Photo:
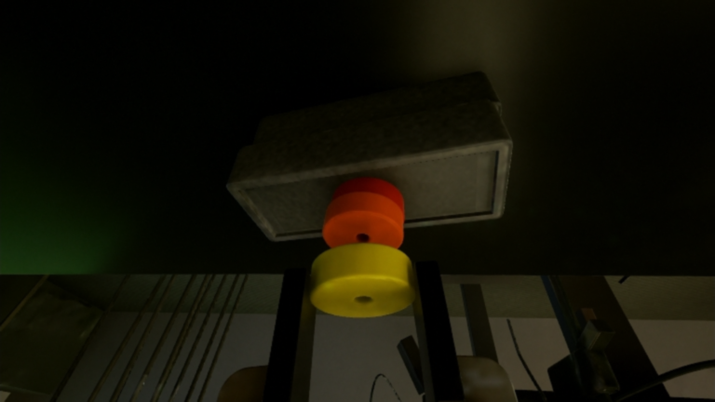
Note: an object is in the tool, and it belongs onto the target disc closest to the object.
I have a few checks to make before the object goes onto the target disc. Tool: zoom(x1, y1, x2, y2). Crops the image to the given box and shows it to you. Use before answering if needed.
zoom(260, 110, 500, 350)
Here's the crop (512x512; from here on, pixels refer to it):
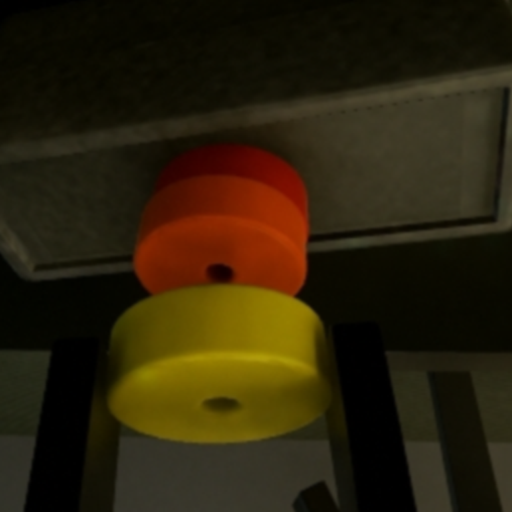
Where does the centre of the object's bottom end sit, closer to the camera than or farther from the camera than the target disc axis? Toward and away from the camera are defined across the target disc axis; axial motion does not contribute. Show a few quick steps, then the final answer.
Leading end at [217, 336], target disc at [219, 275]
Gap along the axis ≈ 19.8 mm
Pushed straight on, it lands at [223, 239]
Its miss has a component of 35.3 px closer to the camera
Scale that way ≈ 3.18 px/mm
Offset = 35.3 / 3.18 = 11.1 mm
=> Closer
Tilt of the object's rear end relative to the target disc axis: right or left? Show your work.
Leading end at [217, 336]
10 mm back along its center line: [219, 397]
If it were straight, that would be at [213, 395]
The difference has a component of 5.6 px right
At about 6.66 px/mm, that's 5.6 / 6.66 = 0.8 mm
Its rear end leans asin(0.8 / 10) = 5° that way, so its leading end points left
=> Right
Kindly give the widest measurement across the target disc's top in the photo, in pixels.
173 px
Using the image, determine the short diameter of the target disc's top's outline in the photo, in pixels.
101 px
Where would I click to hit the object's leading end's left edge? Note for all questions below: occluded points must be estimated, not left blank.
[111, 337]
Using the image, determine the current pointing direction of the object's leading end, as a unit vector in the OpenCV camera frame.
[-0.02, -0.77, 0.64]
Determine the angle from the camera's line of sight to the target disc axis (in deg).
55°
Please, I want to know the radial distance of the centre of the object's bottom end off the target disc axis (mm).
11.1 mm
